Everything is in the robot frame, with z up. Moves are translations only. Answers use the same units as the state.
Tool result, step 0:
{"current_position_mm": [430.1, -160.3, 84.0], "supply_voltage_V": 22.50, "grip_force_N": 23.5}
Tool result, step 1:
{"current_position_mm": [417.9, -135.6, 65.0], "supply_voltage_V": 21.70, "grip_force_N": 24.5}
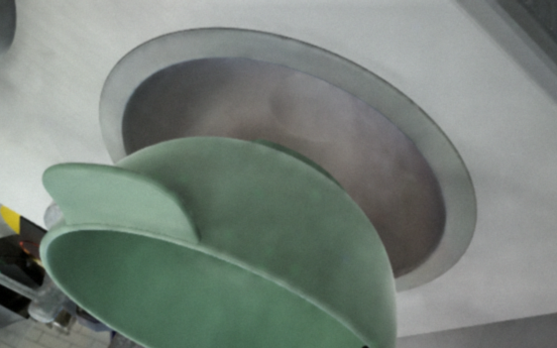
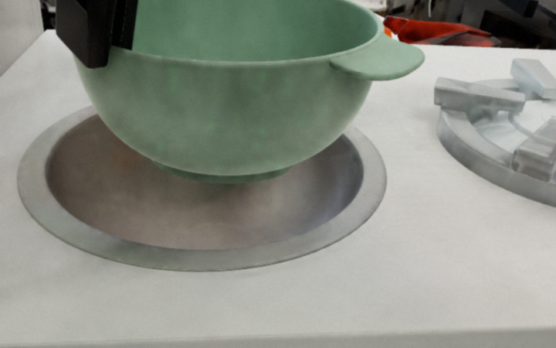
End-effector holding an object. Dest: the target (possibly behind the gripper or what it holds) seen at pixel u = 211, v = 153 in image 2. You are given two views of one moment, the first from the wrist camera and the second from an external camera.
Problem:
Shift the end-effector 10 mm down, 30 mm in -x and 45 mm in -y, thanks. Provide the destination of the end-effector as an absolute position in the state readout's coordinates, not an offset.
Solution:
[387.9, -180.6, 55.0]
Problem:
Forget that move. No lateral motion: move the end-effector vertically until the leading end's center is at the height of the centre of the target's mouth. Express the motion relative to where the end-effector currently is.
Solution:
[0.0, 0.0, -14.0]
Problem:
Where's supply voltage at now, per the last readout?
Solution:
21.70 V
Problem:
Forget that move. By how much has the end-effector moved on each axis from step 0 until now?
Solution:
[-12.2, 24.7, -19.0]
